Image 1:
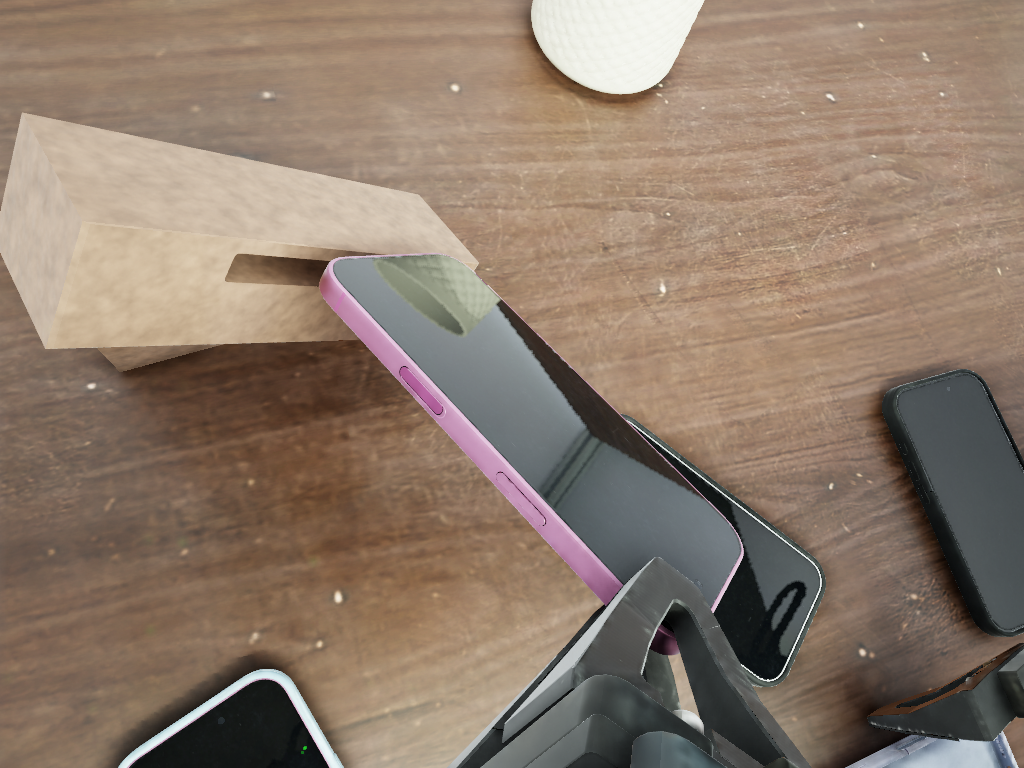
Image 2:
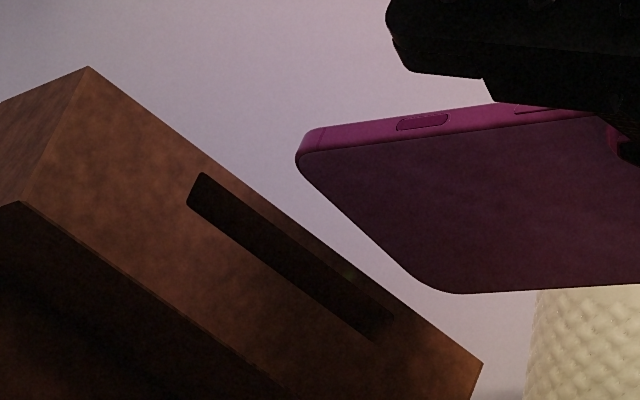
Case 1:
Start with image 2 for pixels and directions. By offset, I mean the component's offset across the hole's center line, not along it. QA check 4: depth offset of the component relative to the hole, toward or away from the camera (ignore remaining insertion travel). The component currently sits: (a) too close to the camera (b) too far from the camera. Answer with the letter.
b

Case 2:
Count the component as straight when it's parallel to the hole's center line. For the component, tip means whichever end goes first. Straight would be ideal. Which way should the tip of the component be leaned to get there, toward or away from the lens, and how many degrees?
Away from the lens, 6°

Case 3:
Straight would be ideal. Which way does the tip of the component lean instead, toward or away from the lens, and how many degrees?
Toward the lens, 6°

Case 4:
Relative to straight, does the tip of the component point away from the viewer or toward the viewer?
toward

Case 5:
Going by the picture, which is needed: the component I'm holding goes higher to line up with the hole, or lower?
lower

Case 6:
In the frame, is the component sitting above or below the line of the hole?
Above

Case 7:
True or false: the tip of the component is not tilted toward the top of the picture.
False

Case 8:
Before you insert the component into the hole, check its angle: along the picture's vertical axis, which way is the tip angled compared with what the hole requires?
Up
